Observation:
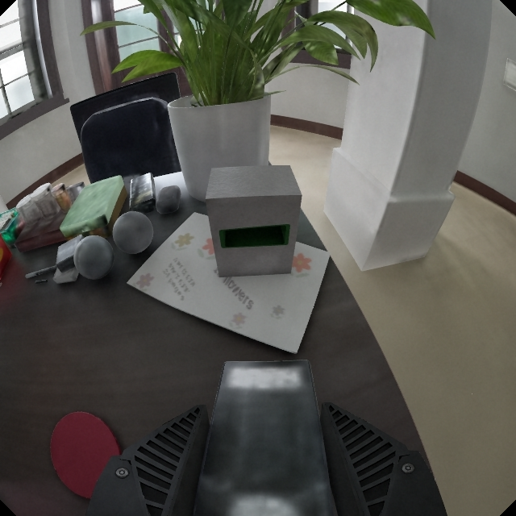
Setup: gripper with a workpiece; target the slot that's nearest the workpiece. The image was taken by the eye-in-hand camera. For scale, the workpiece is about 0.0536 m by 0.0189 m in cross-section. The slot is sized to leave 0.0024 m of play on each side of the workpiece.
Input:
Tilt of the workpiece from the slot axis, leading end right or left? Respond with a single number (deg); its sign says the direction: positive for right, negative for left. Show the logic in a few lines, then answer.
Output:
Leading end at (266, 369)
50 mm back along its center line: (264, 438)
If it were straight, that would be at (273, 446)
The difference has a component of 7.1 px left
At about 1.9 px/mm, that's 7.1 / 1.9 = 3.7 mm
Its rear end leans asin(3.7 / 50) = 4° that way, so its leading end points right
Final answer: 4
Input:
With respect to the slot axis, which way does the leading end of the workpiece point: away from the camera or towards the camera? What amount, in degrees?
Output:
27° away
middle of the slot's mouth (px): (254, 236)
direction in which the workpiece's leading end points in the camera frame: [0.04, -0.35, 0.94]
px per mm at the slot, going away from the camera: 0.8
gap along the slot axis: 124.6 mm
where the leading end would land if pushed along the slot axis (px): (254, 236)
